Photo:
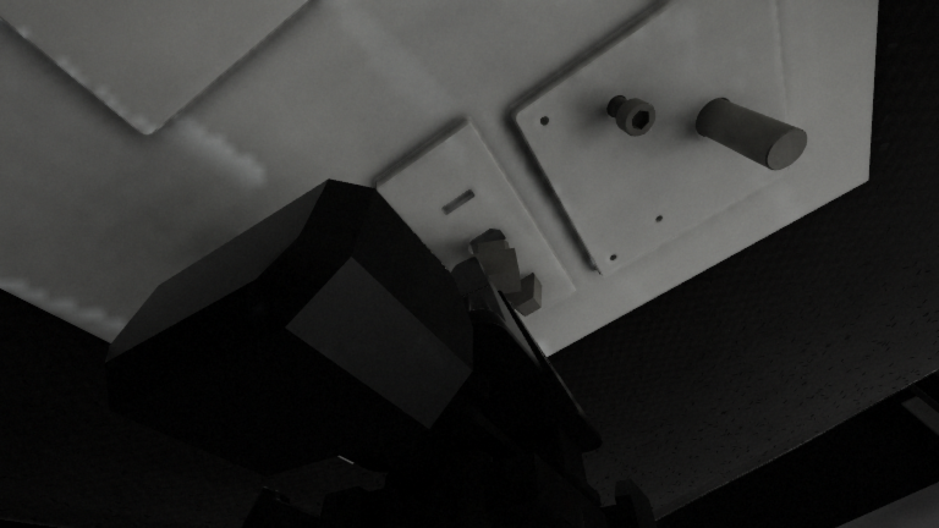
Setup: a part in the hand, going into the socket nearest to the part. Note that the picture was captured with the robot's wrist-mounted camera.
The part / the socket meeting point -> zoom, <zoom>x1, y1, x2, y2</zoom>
<zoom>420, 190, 550, 320</zoom>
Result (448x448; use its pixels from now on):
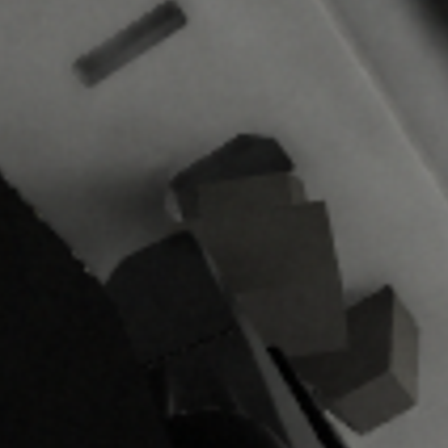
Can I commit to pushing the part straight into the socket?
Not yet. Tilt the part's tail end 9 degrees to the right, pivoting on its leading end. Shift the part 1.8 mm to the left. Then slide it straight in.
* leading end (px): (245, 200)
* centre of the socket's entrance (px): (223, 179)
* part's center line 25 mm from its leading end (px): (261, 321)
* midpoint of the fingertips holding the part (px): (204, 291)
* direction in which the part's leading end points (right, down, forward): [-0.04, -0.65, 0.76]
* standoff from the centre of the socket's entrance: 6.8 mm
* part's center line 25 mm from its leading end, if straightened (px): (290, 308)
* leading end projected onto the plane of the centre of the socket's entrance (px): (235, 174)
